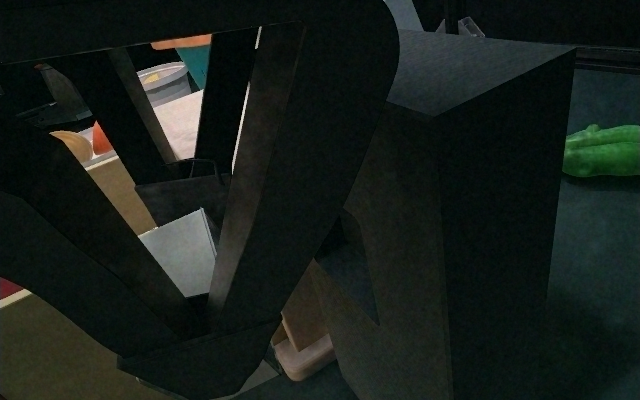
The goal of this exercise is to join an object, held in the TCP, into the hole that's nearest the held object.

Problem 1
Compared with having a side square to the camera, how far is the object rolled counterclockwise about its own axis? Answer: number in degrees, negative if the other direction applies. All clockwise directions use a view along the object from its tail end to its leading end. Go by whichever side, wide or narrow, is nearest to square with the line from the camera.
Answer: 30
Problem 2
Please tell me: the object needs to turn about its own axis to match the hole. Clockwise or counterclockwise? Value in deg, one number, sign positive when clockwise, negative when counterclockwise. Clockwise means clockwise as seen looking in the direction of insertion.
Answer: -19
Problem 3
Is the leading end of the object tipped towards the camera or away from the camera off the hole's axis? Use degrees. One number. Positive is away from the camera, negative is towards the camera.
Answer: -12
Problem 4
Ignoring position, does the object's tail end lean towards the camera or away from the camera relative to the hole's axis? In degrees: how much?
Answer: 12° away
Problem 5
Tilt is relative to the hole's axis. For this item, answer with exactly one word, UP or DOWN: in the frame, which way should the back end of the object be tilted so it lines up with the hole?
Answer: DOWN
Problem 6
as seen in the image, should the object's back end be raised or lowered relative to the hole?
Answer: it should be lowered.
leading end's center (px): (244, 292)
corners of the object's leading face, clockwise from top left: (200, 201), (246, 267), (285, 377), (240, 333)
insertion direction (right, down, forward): [0.84, -0.43, 0.32]
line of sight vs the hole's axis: 73°
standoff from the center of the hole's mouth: 27 mm
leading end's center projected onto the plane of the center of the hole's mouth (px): (331, 243)
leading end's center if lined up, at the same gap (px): (244, 292)
